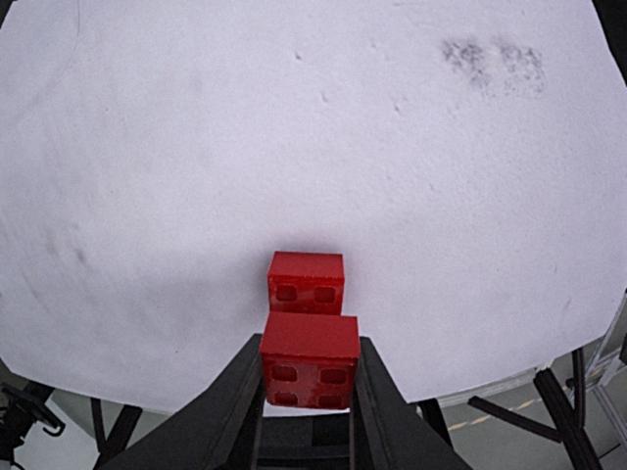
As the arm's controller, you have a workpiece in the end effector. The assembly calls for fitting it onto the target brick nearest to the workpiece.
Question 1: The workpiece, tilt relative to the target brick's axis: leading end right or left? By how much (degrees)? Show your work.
Leading end at x=312, y=343
20 mm back along its center line: x=308, y=386
If it were straight, that would be at x=309, y=386
The difference has a component of 0.8 px left
At about 3.04 px/mm, that's 0.8 / 3.04 = 0.3 mm
Its rear end leans asin(0.3 / 20) = 1° that way, so its leading end points right
So: right, 1°
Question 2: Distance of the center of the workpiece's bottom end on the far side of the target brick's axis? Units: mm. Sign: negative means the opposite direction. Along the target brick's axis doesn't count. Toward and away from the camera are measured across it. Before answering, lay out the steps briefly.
Leading end at x=312, y=343, target brick at x=304, y=309
Gap along the axis ≈ 16.5 mm
Pushed straight on, it lands at x=313, y=315
Its miss has a component of 5.5 px to the far side
Scale that way ≈ 1.78 px/mm
Offset = 5.5 / 1.78 = 3.1 mm
So: 3.1
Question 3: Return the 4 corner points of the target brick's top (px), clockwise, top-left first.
x=269, y=279, x=342, y=282, x=336, y=334, x=272, y=331
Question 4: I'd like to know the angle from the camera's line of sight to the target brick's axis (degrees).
40°
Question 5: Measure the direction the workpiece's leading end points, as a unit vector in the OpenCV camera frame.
[0.06, -0.45, 0.89]
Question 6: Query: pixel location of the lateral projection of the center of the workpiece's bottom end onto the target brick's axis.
x=302, y=337
